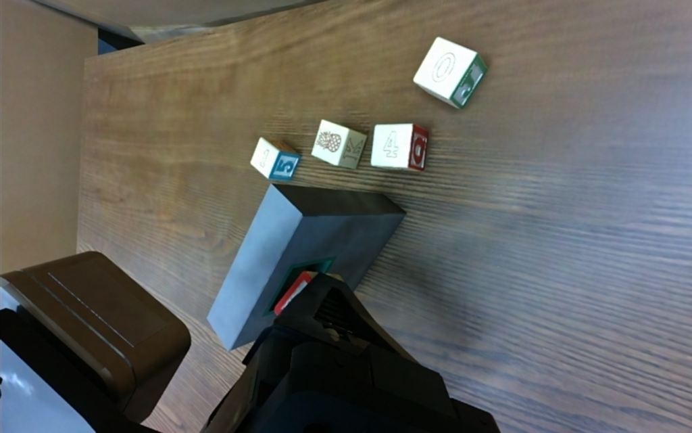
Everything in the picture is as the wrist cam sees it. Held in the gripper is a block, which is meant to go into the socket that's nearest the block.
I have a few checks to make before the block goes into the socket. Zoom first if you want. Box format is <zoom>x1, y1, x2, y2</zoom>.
<zoom>200, 180, 360, 340</zoom>
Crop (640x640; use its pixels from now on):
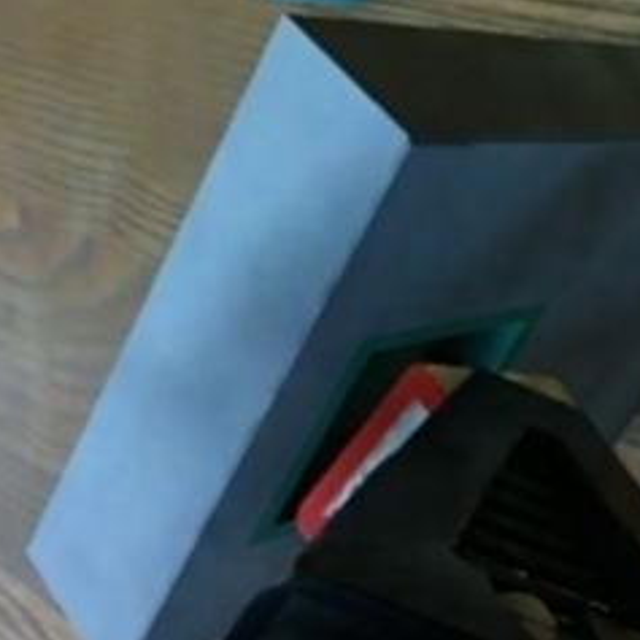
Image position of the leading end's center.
x=427, y=440
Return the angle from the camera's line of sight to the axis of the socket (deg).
66
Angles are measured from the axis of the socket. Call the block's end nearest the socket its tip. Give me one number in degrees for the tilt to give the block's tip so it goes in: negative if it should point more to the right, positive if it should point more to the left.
+6°
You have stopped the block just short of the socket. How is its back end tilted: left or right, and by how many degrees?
Left, 6°
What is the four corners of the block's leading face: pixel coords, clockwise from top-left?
x=415, y=356, x=552, y=372, x=438, y=511, x=290, y=514
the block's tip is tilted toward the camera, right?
no
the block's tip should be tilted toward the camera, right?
yes
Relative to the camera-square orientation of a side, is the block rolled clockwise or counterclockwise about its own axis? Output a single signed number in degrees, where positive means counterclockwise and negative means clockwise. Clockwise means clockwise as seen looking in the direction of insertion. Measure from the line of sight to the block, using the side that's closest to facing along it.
31
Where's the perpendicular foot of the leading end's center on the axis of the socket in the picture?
x=452, y=474
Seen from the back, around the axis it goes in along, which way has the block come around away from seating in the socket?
Clockwise
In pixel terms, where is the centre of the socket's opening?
x=404, y=419
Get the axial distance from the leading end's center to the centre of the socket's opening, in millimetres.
12
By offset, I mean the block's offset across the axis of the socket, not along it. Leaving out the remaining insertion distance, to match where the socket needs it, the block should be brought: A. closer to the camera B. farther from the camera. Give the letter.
B
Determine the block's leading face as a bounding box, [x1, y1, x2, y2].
[290, 356, 552, 514]
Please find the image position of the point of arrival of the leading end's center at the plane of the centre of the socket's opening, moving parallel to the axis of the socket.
x=377, y=382
